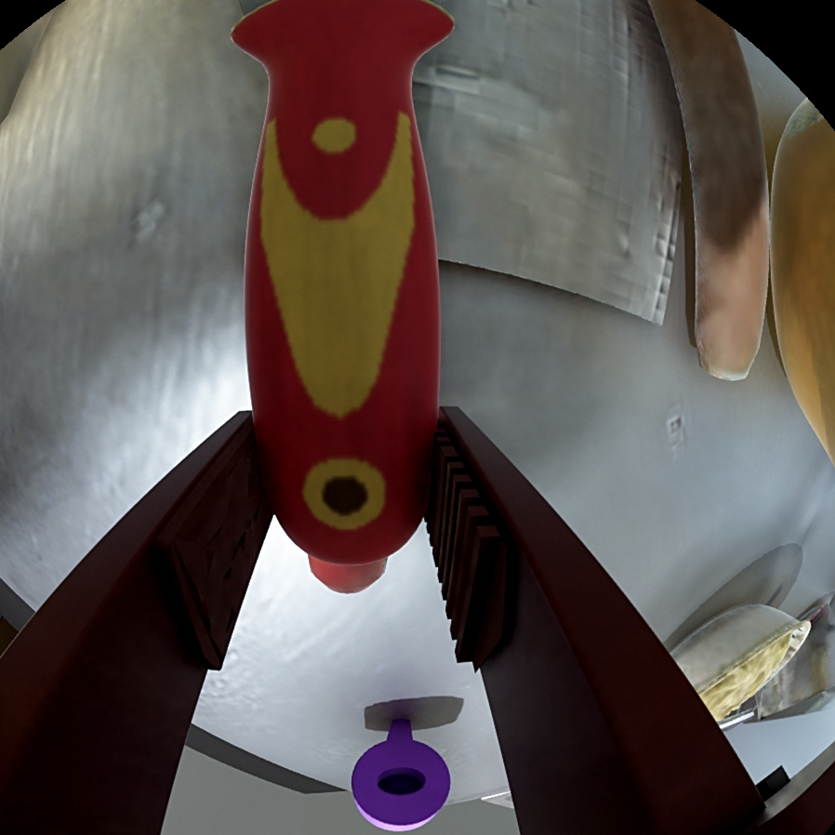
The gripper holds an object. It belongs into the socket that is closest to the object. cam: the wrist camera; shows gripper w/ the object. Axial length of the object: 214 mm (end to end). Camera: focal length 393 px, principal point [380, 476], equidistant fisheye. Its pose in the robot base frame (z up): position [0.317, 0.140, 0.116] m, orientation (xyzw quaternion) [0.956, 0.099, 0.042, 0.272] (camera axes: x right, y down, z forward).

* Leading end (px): [352, 559]
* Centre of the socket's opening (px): [401, 780]
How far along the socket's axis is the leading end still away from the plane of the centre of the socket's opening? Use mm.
Can't tell exactly from nearly end-on: roughly 202 to 232 mm. A side view would settle it.
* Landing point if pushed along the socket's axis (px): [369, 794]
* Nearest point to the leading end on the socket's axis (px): [447, 528]
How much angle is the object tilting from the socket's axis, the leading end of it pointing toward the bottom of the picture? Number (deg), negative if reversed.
8
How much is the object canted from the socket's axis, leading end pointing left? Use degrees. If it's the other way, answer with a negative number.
-1
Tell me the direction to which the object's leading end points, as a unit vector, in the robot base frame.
[0.22, -0.96, 0.14]
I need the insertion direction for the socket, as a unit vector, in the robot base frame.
[0.21, -0.98, 0.00]
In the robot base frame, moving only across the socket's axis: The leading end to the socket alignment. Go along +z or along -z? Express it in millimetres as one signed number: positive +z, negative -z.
-9.3
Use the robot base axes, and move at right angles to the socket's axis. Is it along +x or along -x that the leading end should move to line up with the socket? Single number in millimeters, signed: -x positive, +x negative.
-20.5
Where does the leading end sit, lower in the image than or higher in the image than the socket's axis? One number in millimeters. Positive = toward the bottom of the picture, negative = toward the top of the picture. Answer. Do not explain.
9.9
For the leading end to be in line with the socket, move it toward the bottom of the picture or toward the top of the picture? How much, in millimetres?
Up, 9.9 mm
